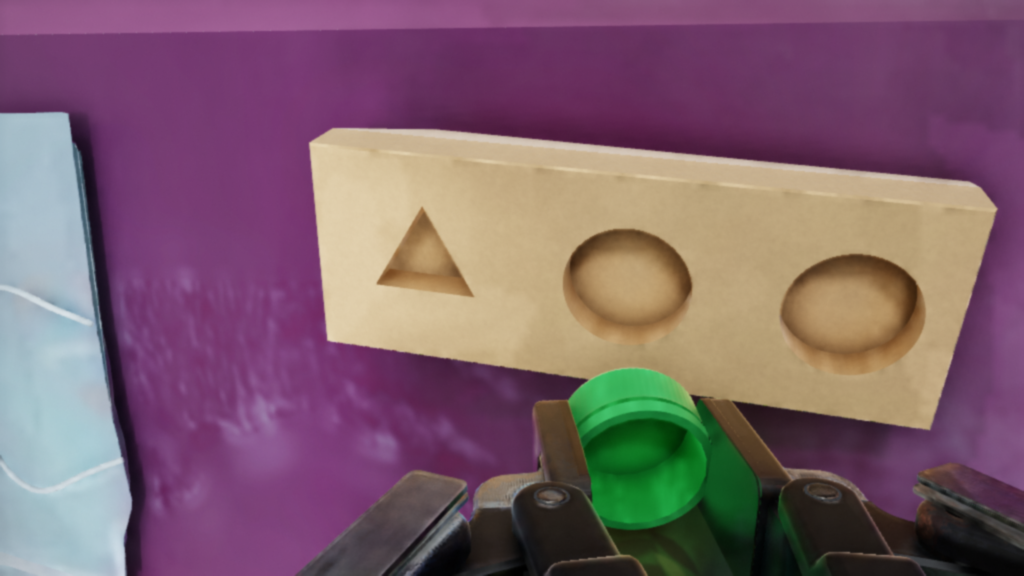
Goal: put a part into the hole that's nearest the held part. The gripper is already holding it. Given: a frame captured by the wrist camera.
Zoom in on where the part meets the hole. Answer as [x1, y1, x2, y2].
[420, 170, 770, 520]
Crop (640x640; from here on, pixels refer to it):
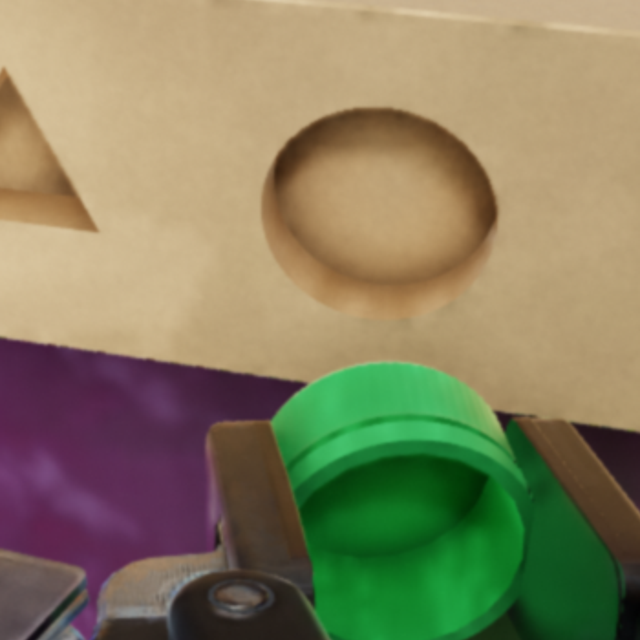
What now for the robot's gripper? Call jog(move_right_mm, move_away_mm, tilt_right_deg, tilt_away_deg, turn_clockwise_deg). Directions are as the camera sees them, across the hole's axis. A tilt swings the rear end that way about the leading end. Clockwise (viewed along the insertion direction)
jog(-6.6, -13.8, -17, 1, 0)
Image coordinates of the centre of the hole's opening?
(377, 217)
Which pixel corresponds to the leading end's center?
(375, 459)
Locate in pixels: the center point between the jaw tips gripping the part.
(382, 498)
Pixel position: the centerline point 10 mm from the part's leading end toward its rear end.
(391, 514)
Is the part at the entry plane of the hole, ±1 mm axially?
No
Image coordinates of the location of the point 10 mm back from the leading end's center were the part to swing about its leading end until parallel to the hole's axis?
(365, 511)
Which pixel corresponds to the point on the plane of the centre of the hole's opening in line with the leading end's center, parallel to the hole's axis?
(404, 317)
